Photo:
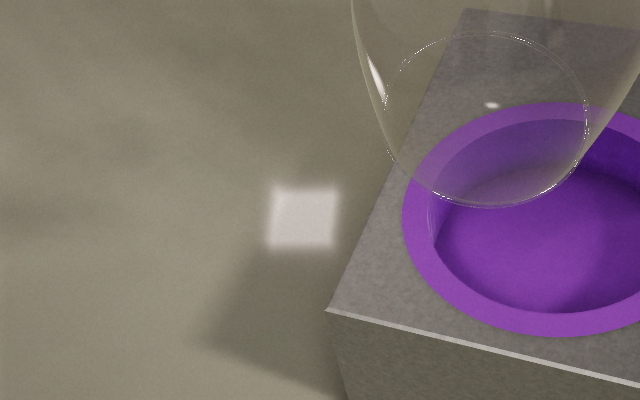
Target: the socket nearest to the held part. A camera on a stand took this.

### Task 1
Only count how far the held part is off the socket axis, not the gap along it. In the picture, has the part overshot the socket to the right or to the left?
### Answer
It has overshot to the left.
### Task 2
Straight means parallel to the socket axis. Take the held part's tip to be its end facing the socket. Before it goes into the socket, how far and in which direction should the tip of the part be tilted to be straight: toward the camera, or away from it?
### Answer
13° toward the camera
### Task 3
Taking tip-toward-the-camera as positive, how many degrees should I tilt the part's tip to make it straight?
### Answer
13 degrees
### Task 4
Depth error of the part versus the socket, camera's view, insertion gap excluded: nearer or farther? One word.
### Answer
farther
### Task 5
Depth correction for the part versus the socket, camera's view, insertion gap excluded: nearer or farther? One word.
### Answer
nearer
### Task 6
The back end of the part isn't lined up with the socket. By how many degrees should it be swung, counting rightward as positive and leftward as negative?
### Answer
-7°
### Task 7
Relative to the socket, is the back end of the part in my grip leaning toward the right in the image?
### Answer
Yes
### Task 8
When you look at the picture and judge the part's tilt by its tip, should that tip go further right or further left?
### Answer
The tip should go further right.
